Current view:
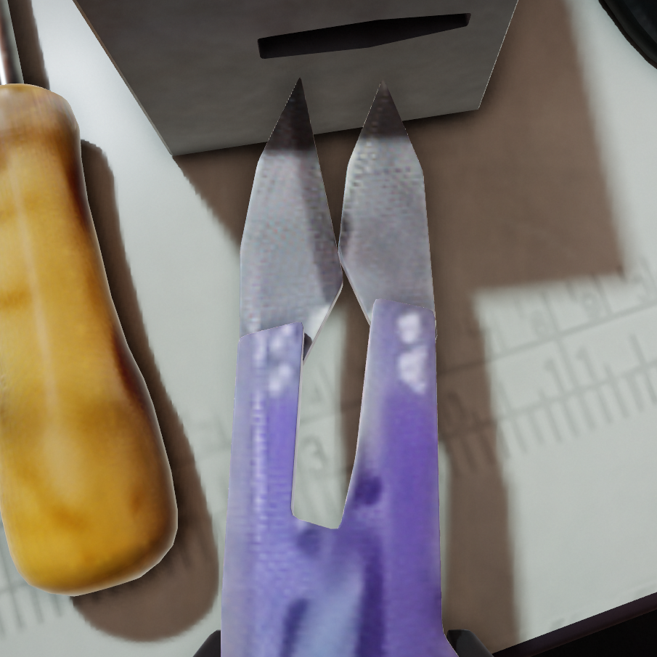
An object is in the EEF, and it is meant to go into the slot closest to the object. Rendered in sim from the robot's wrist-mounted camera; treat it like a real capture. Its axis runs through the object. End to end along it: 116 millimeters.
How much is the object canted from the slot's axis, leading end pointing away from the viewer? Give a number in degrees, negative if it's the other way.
10
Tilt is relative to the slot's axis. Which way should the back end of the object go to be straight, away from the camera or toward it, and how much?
Away from the camera, 10 degrees.
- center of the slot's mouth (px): (364, 35)
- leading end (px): (341, 79)
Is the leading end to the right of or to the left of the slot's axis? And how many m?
left, 0.0044 m
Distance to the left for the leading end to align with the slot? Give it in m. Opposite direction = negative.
-0.0044
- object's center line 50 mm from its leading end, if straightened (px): (397, 418)
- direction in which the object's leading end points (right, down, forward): [0.02, -0.95, 0.32]
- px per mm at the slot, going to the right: 7.1
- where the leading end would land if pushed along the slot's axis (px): (337, 56)
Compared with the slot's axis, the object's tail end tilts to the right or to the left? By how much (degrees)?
left, 9 degrees
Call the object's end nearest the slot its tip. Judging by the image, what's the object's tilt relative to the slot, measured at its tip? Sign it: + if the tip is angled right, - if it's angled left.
9°
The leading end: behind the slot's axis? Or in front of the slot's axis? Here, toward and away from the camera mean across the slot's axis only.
behind
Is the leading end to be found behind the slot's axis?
yes
